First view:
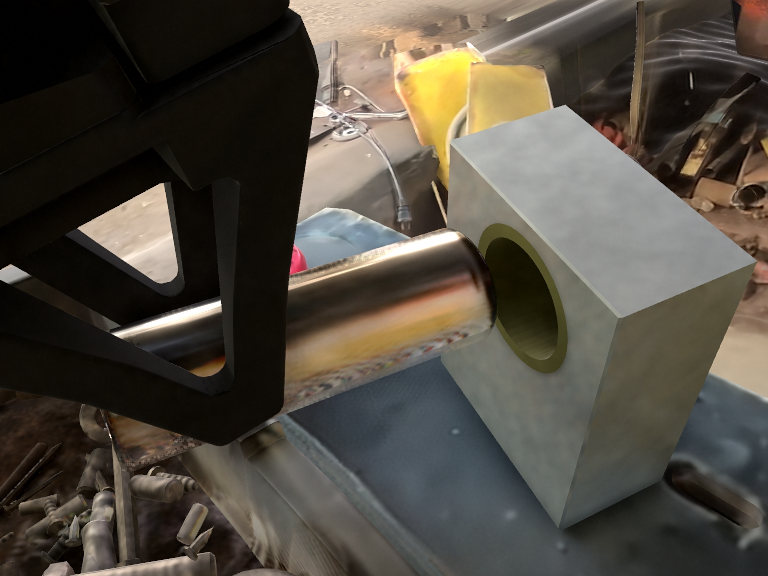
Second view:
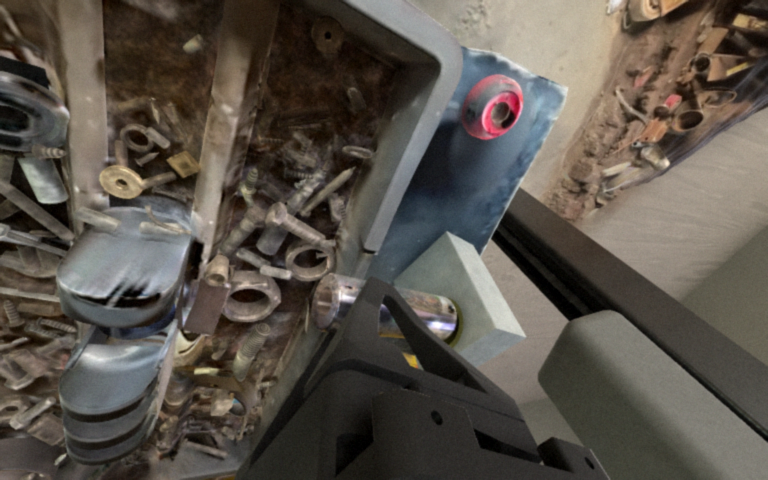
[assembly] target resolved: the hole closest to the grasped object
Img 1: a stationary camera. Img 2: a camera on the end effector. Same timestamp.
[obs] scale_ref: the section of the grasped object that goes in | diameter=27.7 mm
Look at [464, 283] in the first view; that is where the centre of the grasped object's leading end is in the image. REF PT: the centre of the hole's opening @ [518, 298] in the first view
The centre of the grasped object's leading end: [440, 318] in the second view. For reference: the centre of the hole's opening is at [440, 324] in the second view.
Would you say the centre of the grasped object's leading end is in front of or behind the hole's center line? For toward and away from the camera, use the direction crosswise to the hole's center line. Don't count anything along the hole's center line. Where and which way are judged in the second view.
in front
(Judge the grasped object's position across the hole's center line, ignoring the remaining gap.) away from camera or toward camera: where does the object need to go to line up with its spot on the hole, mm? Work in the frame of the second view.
away from camera, 7.7 mm
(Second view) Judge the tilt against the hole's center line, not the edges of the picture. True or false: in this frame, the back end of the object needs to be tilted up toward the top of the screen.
True
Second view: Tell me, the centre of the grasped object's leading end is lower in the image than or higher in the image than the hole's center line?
higher
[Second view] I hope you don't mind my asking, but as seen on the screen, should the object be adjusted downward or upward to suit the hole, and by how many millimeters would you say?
Downward, 3.7 mm
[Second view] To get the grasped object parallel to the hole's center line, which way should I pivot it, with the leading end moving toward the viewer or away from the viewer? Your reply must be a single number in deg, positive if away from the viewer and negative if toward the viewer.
-1
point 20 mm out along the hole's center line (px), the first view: [442, 328]
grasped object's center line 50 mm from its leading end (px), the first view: [261, 355]
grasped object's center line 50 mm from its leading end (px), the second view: [377, 310]
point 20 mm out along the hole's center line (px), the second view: [419, 318]
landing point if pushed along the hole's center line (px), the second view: [450, 321]
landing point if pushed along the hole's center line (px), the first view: [500, 269]
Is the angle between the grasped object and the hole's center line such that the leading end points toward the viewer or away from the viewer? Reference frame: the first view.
away
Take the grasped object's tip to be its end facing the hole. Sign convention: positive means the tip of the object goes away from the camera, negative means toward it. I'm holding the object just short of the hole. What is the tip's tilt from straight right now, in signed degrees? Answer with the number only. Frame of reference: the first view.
6
